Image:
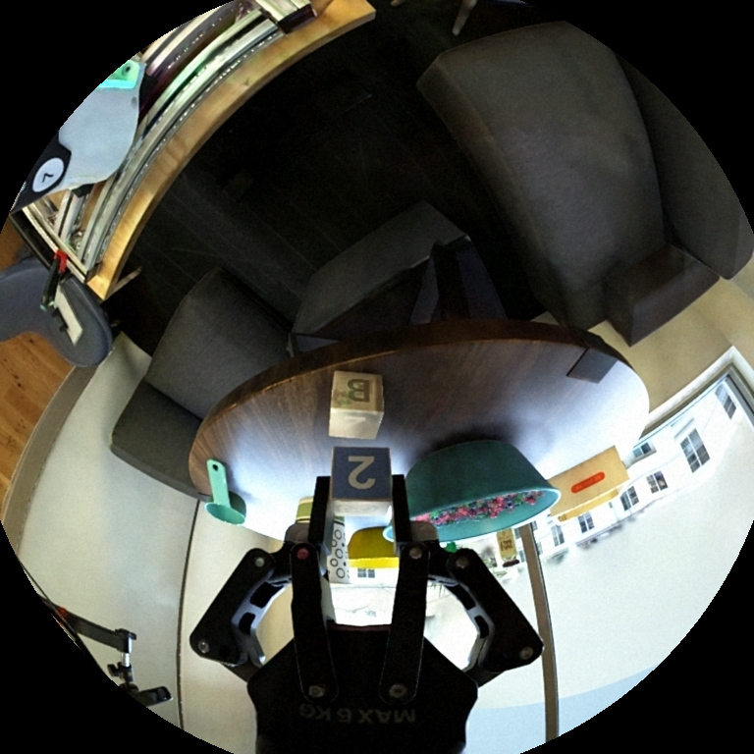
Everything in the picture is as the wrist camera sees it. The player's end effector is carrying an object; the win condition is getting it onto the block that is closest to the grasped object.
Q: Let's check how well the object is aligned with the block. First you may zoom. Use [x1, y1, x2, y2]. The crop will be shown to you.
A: [310, 390, 490, 570]
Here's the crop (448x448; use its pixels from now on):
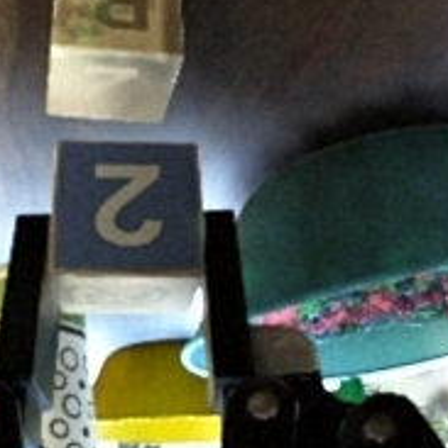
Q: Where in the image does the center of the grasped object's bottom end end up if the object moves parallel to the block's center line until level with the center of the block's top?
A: [125, 97]
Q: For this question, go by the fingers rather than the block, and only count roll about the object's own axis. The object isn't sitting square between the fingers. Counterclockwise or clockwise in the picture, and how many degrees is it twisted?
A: Clockwise, 7°
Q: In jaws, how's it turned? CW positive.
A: +7°
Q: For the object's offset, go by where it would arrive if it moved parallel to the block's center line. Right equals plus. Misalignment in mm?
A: 3 mm
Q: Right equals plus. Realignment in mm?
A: -3 mm
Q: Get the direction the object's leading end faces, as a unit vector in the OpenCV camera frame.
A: [-0.03, -0.72, 0.69]
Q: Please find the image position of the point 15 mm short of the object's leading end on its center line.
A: [125, 233]
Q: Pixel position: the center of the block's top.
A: [110, 88]
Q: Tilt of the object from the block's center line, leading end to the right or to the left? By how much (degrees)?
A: 0°
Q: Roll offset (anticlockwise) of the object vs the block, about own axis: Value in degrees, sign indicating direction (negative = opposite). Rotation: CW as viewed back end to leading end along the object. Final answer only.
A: +5
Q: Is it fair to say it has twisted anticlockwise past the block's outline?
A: Yes
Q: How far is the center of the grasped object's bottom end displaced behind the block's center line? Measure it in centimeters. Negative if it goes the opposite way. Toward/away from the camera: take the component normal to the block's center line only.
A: +0.4
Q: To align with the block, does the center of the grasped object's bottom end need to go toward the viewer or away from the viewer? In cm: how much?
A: 0.4 cm toward
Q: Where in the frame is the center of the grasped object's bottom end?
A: [125, 171]
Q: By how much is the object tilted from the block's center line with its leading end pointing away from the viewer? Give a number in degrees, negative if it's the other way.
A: -1
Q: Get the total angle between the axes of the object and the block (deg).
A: 1
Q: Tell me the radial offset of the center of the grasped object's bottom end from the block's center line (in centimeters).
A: 0.5
